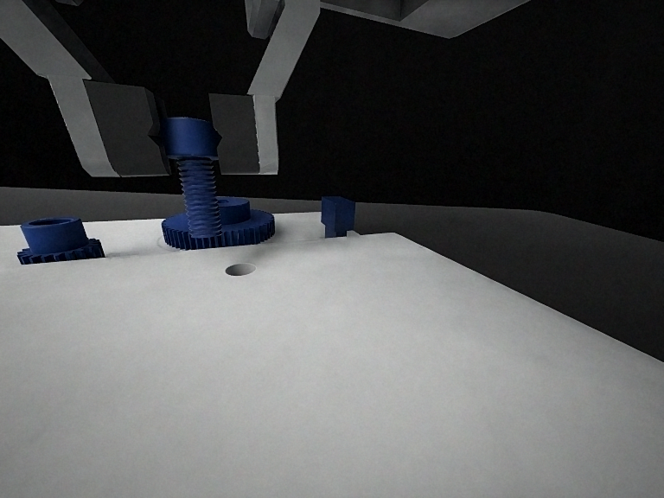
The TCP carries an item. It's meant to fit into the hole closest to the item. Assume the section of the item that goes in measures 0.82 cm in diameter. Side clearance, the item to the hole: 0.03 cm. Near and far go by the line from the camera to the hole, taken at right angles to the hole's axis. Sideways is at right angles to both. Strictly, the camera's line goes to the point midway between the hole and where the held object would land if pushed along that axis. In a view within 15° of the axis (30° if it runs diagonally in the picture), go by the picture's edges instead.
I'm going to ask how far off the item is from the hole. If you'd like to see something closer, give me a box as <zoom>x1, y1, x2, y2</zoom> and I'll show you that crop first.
<zoom>140, 80, 370, 310</zoom>
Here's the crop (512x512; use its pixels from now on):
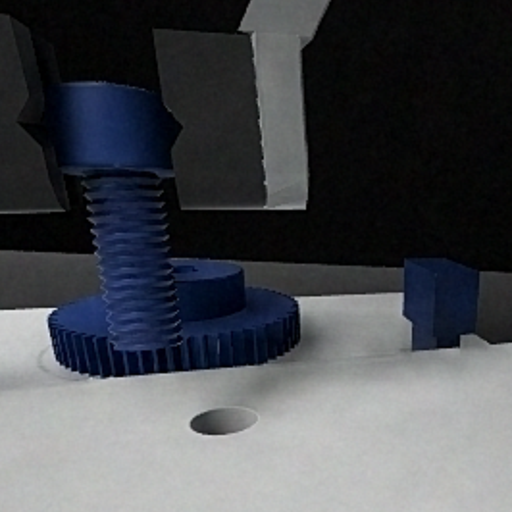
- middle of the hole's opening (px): (224, 419)
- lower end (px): (148, 344)
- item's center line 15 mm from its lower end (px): (129, 220)
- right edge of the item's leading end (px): (184, 341)
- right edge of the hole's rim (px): (257, 415)
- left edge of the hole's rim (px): (190, 424)
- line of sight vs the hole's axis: 65°
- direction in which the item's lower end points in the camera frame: [0.02, 0.97, 0.25]
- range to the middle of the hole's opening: 8.2 cm
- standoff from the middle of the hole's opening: 12.7 mm
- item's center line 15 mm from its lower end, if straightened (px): (129, 221)
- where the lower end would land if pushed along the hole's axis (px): (162, 434)
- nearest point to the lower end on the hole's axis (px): (215, 334)
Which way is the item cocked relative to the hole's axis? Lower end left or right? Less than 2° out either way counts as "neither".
neither
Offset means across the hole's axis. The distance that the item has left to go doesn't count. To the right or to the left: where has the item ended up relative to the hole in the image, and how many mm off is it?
To the left, 8.1 mm
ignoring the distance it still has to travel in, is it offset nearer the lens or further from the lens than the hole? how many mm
nearer the lens, 1.8 mm
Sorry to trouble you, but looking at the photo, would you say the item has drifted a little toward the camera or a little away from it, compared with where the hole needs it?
toward
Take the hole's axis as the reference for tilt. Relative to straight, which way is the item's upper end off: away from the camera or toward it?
Its upper end is off away from the camera.
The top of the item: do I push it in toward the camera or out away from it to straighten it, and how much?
In toward the camera, 7 degrees
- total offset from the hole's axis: 8.3 mm
